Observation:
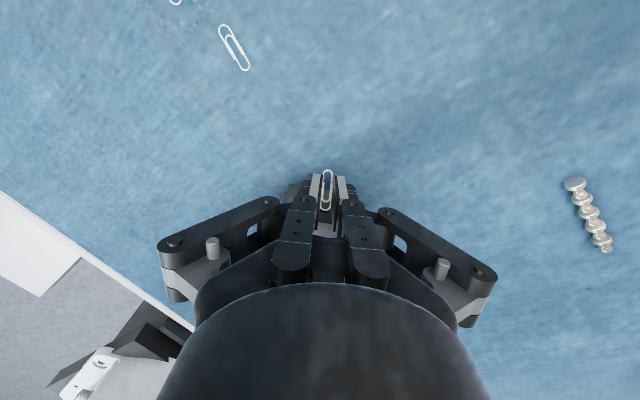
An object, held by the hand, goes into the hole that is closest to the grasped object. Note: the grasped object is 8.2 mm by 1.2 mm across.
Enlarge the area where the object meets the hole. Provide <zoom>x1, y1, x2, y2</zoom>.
<zoom>280, 130, 380, 230</zoom>
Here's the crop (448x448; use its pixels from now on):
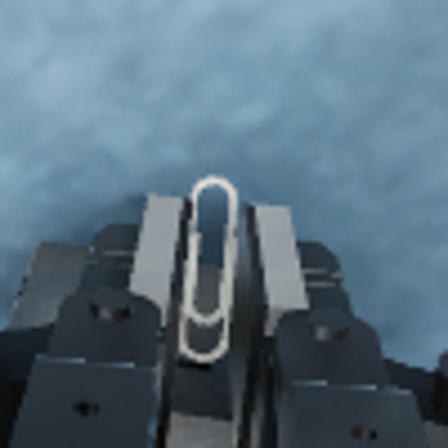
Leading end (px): (200, 361)
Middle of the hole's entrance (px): (182, 363)
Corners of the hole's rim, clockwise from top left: (153, 355), (211, 364), (211, 371), (152, 362)
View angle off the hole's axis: 58°
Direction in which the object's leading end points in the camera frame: [-0.09, 0.98, 0.19]
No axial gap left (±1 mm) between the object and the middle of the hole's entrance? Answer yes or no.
Yes
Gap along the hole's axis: 1 mm
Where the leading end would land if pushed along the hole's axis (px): (200, 366)
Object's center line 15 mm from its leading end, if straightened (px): (215, 277)
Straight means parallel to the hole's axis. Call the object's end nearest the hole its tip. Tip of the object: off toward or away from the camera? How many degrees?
Toward, 19°
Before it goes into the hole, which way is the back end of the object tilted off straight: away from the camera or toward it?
The back end is tilted 19° away from the camera.
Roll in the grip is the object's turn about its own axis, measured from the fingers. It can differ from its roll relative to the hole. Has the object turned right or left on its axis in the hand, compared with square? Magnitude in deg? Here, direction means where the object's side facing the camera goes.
Can't tell exactly from this view: probably between 7° left and 31° right. I'd look again from closer, or from another side.
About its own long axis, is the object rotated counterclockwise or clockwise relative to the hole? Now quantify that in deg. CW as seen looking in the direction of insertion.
Can't tell exactly from this view: probably between 16° clockwise and 21° counterclockwise. I'd look again from closer, or from another side.
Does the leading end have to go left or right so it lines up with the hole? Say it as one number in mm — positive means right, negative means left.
-3
